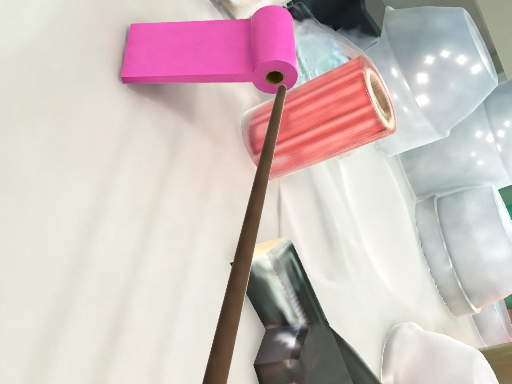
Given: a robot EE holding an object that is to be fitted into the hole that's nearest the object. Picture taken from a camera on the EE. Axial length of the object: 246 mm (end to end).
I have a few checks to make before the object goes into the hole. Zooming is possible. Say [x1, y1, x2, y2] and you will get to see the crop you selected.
[250, 50, 360, 160]
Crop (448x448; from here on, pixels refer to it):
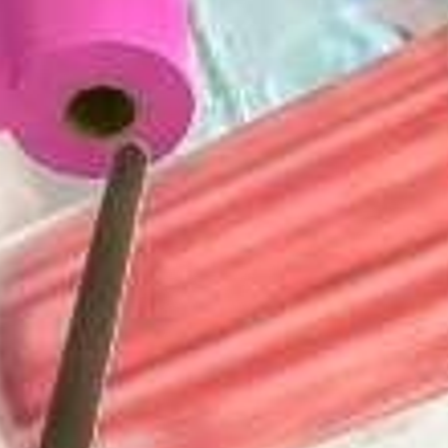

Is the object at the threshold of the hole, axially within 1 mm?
No

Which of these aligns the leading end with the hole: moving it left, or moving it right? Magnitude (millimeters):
Left, 3 mm

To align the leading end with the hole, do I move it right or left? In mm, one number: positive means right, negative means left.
-3

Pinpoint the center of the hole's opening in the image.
[100, 112]

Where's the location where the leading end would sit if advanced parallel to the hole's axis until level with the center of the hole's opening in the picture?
[129, 98]

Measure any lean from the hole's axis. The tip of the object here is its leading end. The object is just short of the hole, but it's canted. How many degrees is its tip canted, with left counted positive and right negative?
-11°

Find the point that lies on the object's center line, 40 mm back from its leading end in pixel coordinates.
[75, 404]

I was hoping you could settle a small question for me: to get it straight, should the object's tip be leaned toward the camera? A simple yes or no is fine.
Yes

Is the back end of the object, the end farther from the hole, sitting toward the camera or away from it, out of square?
Toward the camera

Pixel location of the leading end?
[133, 151]

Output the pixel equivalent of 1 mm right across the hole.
8.9

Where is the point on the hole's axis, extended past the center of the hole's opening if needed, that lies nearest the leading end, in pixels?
[103, 165]

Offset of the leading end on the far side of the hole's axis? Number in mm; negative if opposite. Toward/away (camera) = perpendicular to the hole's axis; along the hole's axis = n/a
-2

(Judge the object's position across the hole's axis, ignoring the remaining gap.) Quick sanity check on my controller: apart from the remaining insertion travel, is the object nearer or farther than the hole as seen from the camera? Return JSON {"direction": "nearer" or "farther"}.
{"direction": "nearer"}

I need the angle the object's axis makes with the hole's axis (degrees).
13°

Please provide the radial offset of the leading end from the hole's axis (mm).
4 mm
